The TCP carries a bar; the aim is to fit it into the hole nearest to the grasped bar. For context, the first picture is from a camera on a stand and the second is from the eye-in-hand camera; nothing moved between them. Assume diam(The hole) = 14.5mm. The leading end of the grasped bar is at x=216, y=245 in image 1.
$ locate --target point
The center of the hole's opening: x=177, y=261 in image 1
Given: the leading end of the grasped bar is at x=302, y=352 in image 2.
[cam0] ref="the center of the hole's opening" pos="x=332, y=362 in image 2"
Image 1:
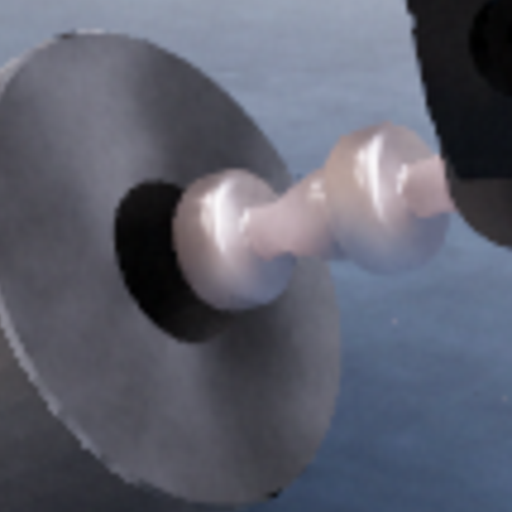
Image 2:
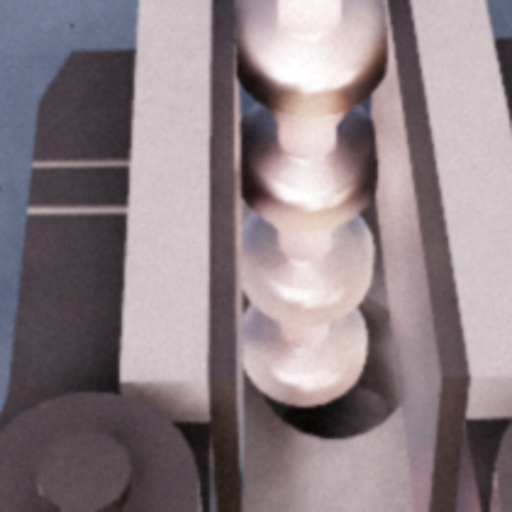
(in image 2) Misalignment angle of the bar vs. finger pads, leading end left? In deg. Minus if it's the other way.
-0.1
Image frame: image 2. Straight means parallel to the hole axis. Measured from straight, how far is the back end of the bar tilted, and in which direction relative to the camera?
8.2°, away from the camera
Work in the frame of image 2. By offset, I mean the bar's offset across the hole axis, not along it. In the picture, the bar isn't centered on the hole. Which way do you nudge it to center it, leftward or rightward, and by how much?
Rightward, 2.6 mm
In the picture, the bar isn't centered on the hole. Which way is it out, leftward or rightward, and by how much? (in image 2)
Leftward, 2.6 mm
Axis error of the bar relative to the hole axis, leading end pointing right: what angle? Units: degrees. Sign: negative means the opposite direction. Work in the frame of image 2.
-3.7
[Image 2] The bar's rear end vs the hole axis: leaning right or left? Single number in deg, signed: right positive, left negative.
3.7
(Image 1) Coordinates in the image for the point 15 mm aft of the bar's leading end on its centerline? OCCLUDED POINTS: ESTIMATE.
x=356, y=207
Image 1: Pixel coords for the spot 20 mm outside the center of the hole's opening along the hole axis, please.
x=359, y=171
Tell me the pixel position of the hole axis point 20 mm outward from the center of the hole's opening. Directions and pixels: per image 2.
x=326, y=289
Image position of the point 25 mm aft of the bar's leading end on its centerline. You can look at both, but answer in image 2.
x=305, y=214
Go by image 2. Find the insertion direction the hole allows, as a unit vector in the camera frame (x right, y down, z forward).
[0.14, 0.47, 0.87]
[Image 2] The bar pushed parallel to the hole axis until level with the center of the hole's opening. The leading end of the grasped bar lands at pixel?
x=304, y=359
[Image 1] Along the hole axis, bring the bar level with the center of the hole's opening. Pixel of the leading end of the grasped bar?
x=196, y=255
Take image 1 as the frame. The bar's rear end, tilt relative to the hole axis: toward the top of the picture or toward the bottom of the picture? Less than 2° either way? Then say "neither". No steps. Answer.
Down
